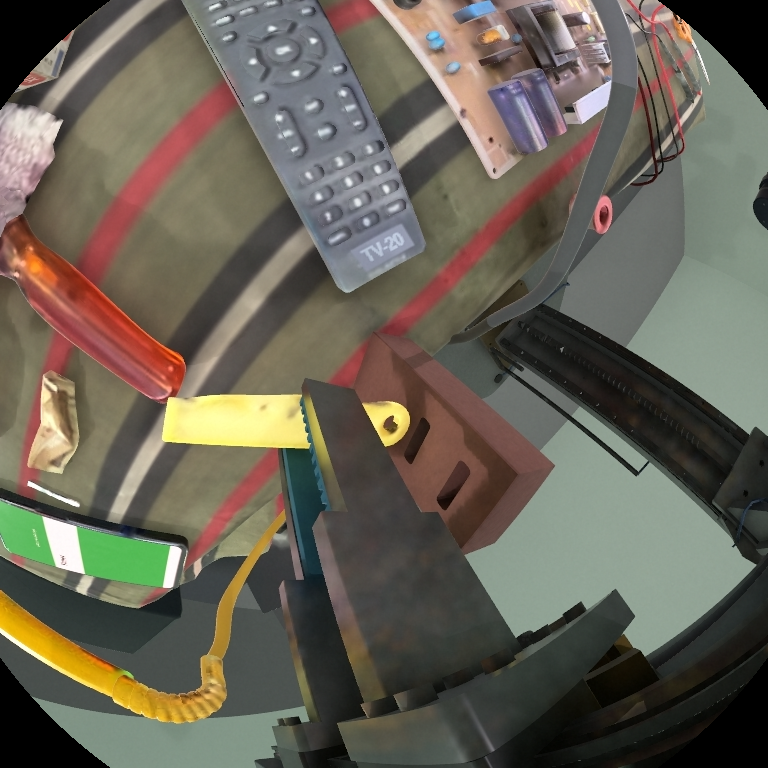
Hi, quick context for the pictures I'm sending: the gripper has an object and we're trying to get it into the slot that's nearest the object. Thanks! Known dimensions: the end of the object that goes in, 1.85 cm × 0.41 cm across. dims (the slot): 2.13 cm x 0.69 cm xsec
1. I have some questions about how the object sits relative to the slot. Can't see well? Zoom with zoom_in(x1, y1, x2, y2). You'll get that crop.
zoom_in(240, 280, 490, 530)
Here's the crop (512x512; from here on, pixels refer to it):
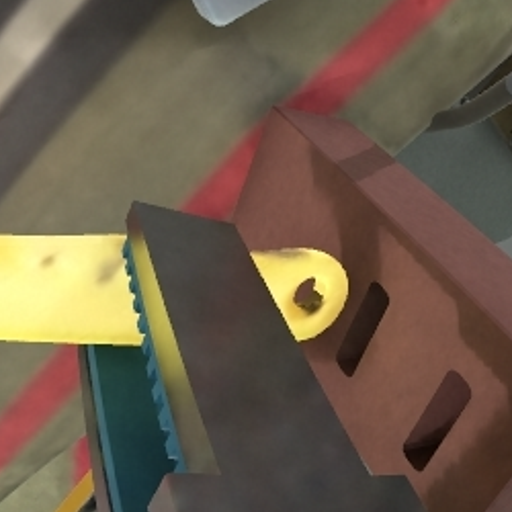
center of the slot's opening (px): x=361, y=330
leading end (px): x=341, y=297
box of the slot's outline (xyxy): [336, 282, 389, 376]
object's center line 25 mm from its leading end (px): x=234, y=296
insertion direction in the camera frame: [0.84, 0.09, 0.54]
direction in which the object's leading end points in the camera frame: [0.78, 0.08, 0.62]

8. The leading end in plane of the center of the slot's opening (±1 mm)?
no
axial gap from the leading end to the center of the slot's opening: 5 mm
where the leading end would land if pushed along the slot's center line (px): x=360, y=297

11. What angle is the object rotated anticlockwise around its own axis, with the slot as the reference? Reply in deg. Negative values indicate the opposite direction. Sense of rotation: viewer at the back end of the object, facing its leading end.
9

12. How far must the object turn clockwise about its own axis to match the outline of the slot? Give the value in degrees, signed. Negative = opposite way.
9

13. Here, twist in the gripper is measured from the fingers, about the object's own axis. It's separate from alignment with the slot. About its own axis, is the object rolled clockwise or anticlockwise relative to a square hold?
anticlockwise

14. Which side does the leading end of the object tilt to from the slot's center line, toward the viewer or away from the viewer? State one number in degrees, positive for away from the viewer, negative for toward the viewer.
5

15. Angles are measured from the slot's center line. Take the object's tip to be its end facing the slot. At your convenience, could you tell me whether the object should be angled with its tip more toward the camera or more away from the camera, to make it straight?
Toward

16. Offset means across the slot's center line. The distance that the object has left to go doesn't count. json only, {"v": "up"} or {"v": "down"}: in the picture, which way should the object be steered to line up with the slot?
{"v": "down"}

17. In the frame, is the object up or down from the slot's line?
It's up from the line in the frame.
